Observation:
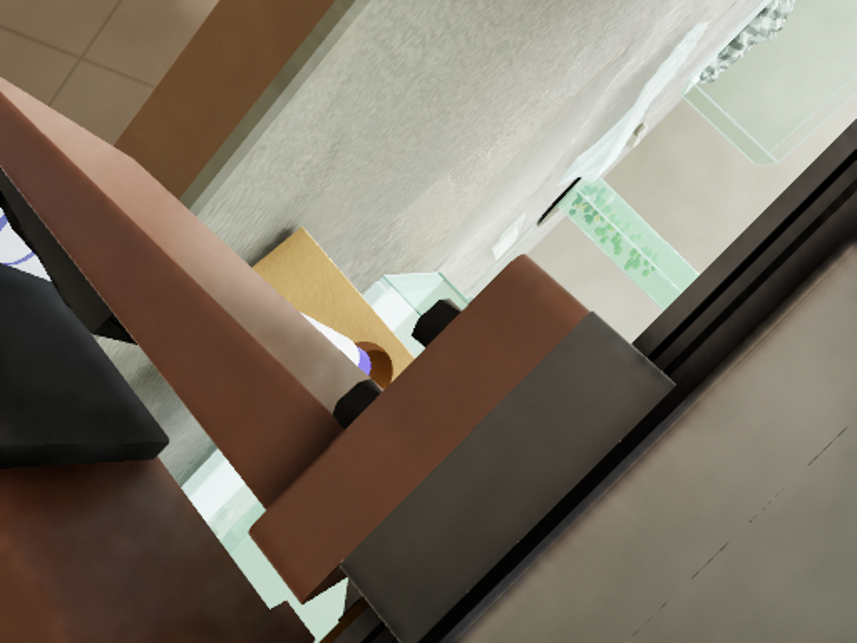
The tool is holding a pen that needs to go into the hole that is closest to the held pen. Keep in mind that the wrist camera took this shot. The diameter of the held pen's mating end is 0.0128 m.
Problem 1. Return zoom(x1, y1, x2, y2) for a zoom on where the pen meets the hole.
zoom(270, 290, 440, 460)
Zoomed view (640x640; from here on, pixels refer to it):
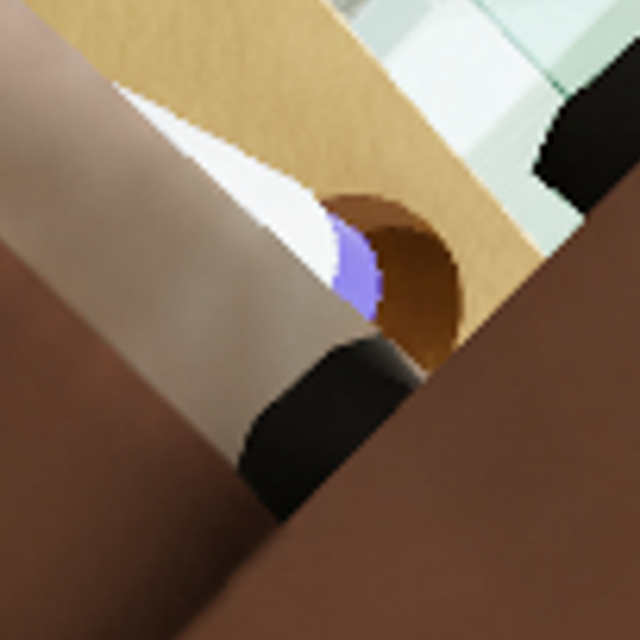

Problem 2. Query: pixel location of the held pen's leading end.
(310, 295)

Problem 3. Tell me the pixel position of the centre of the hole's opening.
(353, 304)

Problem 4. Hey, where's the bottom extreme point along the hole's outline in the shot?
(351, 417)

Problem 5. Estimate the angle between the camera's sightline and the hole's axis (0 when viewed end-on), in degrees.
6 degrees

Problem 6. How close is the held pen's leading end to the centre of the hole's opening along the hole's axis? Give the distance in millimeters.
Hard to tell from nearly end-on: probably 0 to 12 mm. A look from the side would settle it.

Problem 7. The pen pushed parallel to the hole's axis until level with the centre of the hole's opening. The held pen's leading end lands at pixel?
(324, 299)

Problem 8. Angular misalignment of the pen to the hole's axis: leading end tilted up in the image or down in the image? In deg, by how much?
Can't tell exactly from this view: probably between 15 degrees up and 66 degrees down. I'd look again from closer, or from another side.
